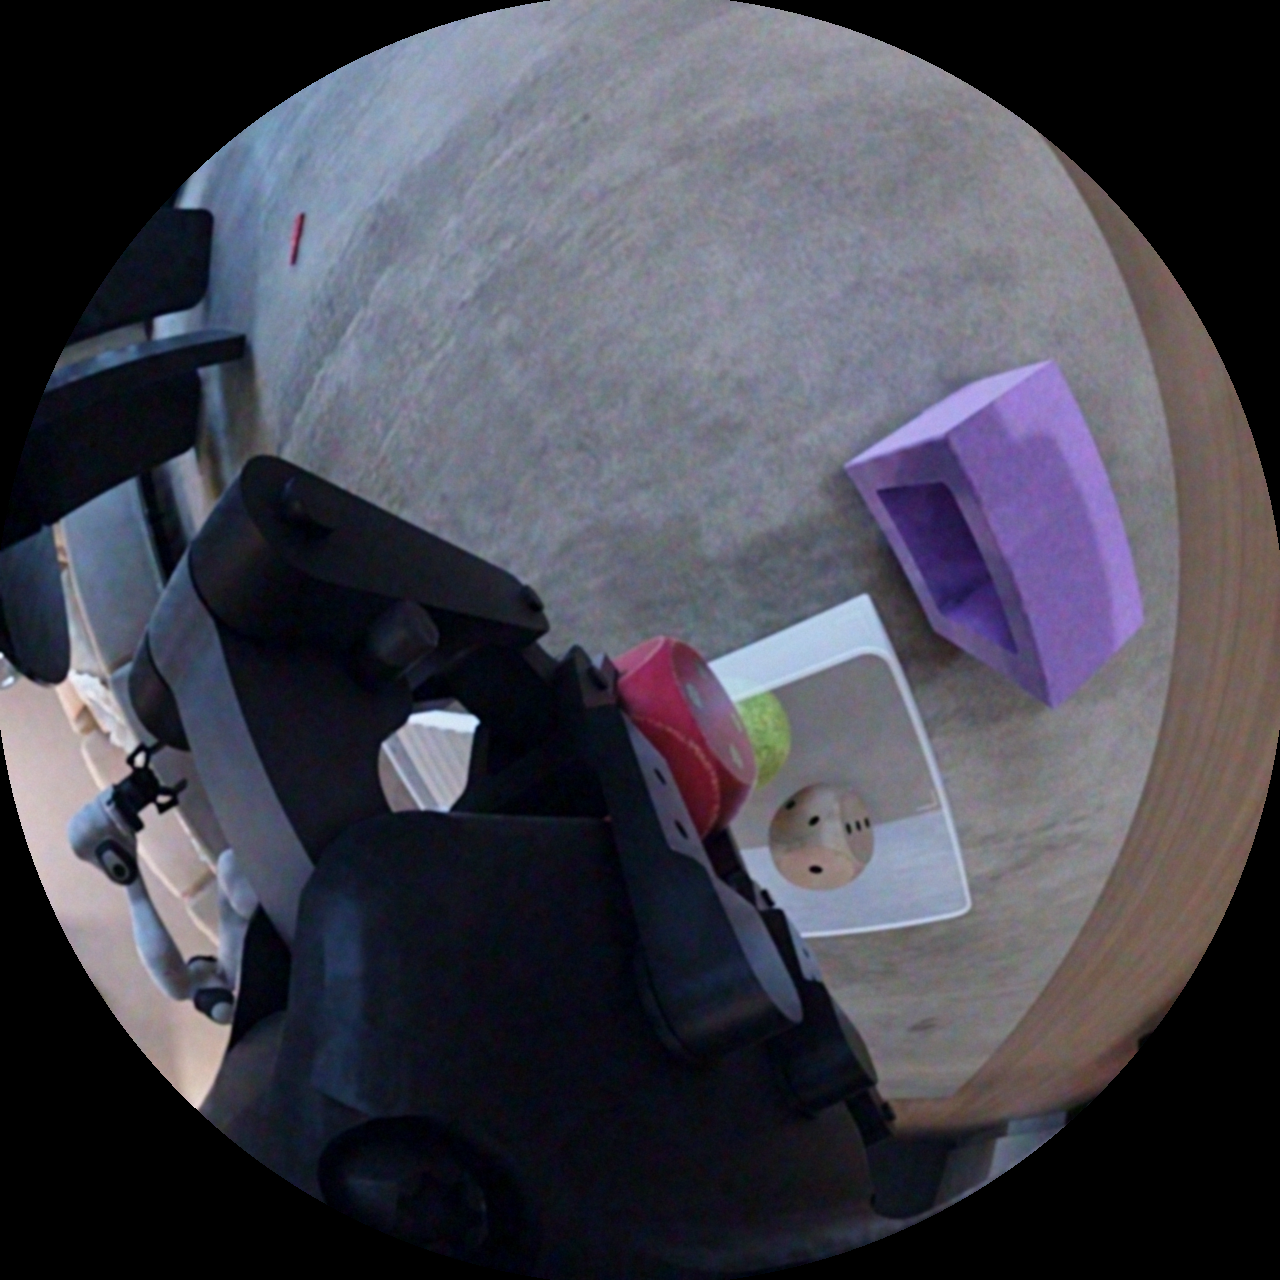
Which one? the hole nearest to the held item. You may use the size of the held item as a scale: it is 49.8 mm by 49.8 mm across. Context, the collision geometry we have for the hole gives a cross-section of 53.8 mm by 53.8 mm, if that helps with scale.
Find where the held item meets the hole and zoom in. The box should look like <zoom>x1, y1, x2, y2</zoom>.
<zoom>520, 190, 1280, 950</zoom>
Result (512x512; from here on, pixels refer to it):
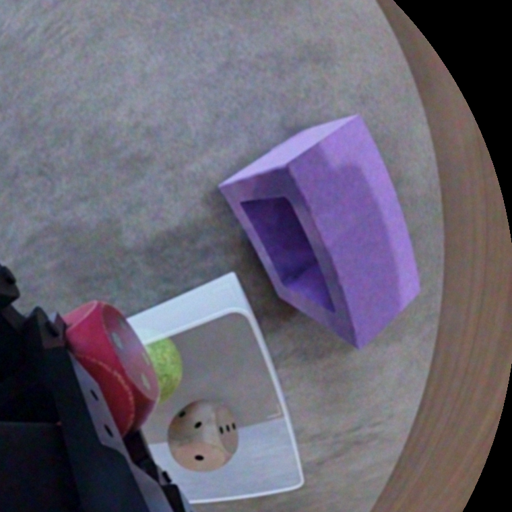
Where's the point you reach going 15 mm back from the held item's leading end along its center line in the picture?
(103, 366)
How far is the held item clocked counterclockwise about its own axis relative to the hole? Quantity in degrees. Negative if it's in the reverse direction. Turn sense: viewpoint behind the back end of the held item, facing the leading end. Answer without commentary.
1
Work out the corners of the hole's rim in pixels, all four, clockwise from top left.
(238, 201), (287, 196), (336, 315), (282, 285)
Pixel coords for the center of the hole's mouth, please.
(285, 250)
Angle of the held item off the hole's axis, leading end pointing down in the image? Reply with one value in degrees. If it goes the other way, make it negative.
2
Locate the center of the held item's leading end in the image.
(133, 350)
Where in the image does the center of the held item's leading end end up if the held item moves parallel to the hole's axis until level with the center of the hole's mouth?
(296, 242)
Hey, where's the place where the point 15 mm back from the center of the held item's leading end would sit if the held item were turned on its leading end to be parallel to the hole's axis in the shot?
(104, 367)
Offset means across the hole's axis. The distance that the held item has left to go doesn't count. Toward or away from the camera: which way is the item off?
Toward the camera
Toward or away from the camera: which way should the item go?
Away from the camera
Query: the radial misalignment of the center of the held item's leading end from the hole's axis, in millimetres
16.6
